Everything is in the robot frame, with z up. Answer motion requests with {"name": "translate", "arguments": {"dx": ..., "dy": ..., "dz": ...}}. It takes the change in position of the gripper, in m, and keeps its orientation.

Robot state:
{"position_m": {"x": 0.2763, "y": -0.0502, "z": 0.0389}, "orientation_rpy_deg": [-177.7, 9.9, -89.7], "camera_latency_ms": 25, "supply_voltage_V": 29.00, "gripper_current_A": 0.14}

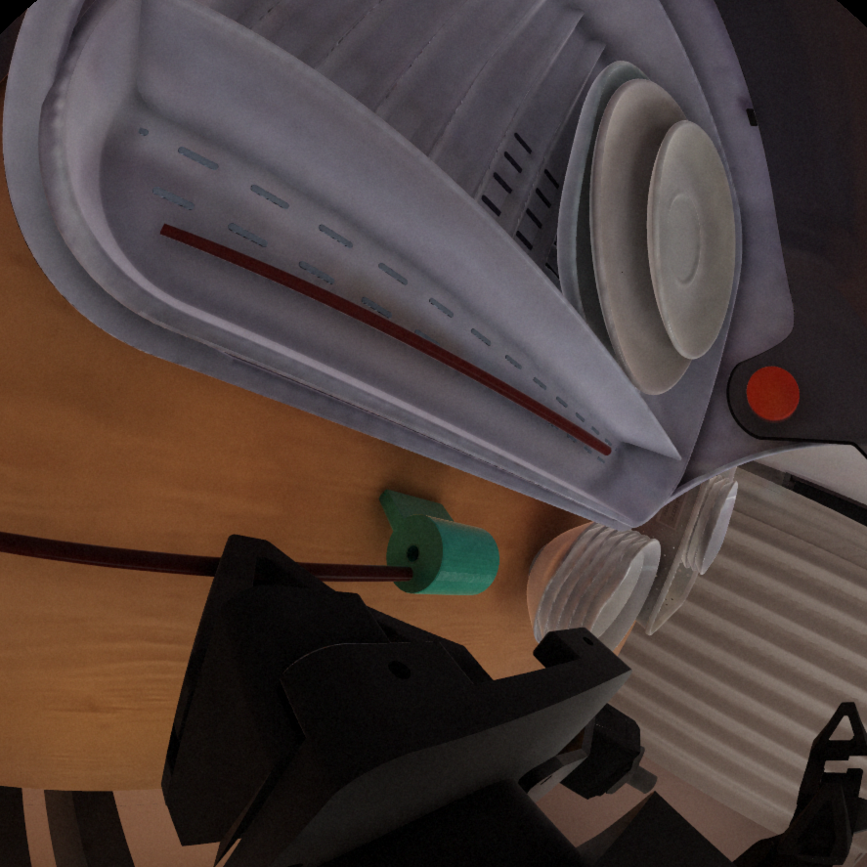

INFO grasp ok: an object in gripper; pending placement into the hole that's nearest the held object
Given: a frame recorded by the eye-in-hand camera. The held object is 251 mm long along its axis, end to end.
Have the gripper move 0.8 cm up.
{"name": "translate", "arguments": {"dx": 0.0000, "dy": 0.0000, "dz": 0.0080}}
